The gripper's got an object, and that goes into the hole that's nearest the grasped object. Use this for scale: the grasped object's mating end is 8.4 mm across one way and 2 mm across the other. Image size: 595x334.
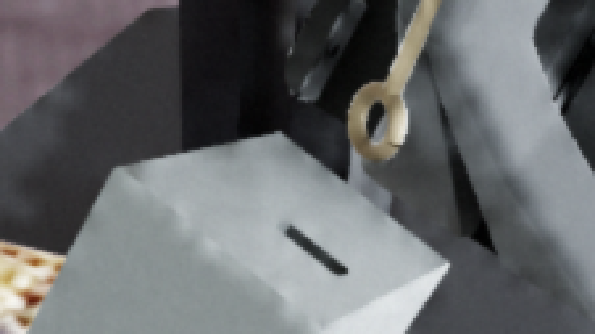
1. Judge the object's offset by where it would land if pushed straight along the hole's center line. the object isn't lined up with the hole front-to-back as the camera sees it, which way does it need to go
back, away from the camera
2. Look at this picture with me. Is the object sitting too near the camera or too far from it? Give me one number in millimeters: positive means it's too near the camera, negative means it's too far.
+4 mm
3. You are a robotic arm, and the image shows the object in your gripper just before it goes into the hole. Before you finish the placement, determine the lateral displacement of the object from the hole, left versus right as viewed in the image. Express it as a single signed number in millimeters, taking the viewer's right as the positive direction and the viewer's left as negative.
-1 mm
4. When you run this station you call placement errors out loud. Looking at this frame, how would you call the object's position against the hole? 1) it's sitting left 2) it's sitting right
1
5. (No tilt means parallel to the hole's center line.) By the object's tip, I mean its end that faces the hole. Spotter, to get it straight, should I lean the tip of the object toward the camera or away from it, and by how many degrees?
Toward the camera, 5°
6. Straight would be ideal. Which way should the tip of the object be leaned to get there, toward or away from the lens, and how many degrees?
Toward the lens, 5°
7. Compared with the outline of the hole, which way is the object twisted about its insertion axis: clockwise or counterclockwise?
It's twisted clockwise.
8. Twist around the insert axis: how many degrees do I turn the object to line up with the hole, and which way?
25°, counterclockwise
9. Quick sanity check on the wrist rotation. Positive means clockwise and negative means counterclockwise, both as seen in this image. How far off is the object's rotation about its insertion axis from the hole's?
25°
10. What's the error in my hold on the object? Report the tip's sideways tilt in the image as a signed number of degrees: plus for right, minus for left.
6°
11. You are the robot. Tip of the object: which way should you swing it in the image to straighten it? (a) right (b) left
b
